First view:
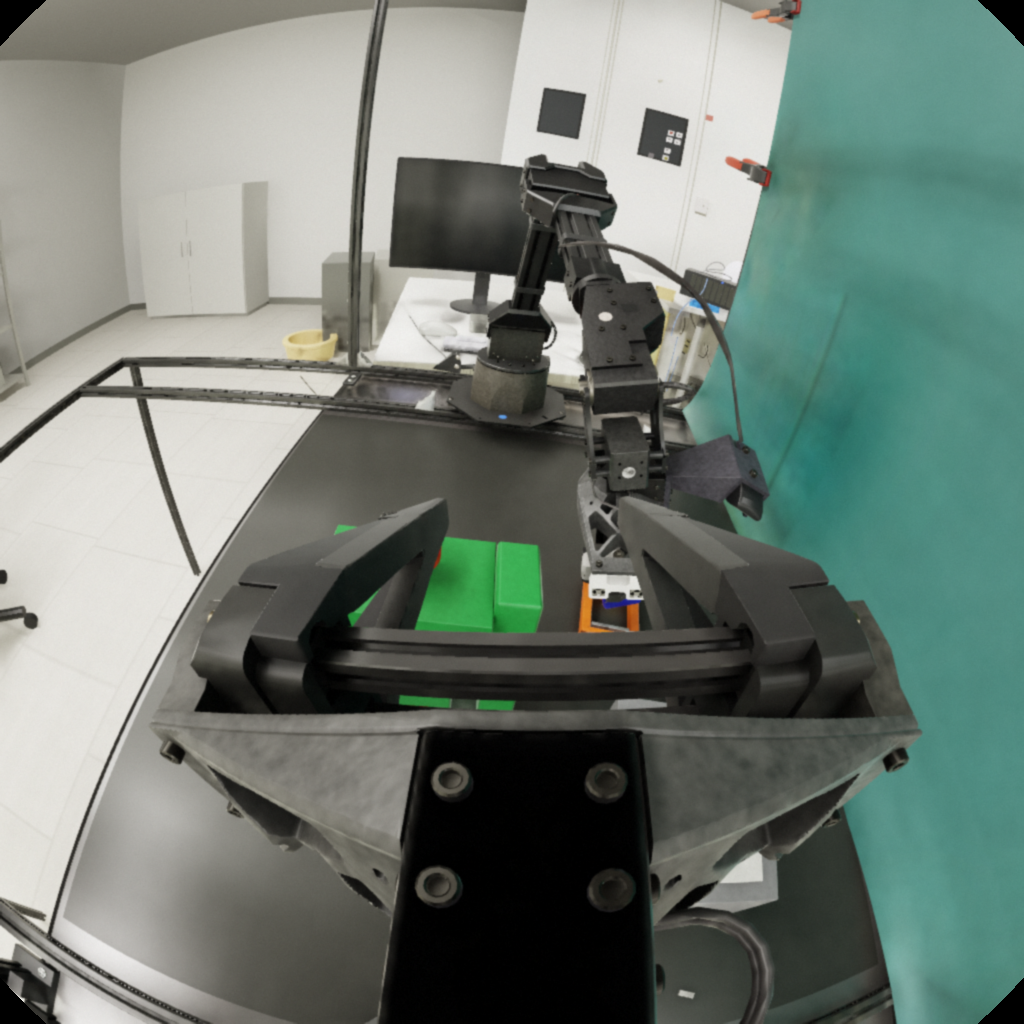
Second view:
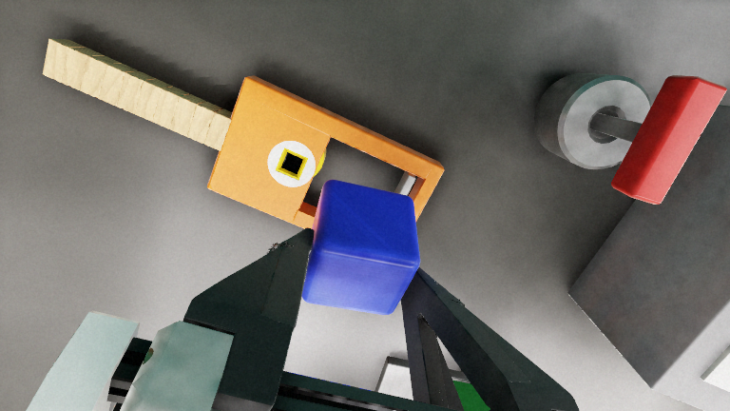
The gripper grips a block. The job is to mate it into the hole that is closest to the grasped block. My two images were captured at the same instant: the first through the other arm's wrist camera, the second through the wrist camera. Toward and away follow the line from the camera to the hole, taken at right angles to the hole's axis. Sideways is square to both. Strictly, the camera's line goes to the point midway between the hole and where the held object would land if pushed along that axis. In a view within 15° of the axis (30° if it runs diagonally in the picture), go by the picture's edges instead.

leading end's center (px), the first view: x=620, y=591
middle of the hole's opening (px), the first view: x=611, y=611
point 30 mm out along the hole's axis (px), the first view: x=619, y=592
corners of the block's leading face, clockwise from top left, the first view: x=600, y=580, x=634, y=574, x=641, y=603, x=604, y=610
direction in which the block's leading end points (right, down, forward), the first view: [0.24, 0.71, 0.66]
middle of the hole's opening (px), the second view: x=360, y=194
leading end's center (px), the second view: x=360, y=215
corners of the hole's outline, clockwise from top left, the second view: x=330, y=135, x=425, y=179, x=388, y=247, x=297, y=209
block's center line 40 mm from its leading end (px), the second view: x=358, y=285
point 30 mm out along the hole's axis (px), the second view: x=360, y=215
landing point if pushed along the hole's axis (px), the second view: x=360, y=193
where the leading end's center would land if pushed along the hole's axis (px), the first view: x=611, y=611
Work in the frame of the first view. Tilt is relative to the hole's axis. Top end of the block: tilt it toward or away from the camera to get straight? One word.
away
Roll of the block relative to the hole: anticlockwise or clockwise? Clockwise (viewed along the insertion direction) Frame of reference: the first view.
anticlockwise
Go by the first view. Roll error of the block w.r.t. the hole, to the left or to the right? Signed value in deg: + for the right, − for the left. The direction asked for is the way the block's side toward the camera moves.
10
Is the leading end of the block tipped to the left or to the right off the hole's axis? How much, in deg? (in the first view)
right, 17°
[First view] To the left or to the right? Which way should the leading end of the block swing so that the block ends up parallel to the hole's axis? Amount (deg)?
left, 17°
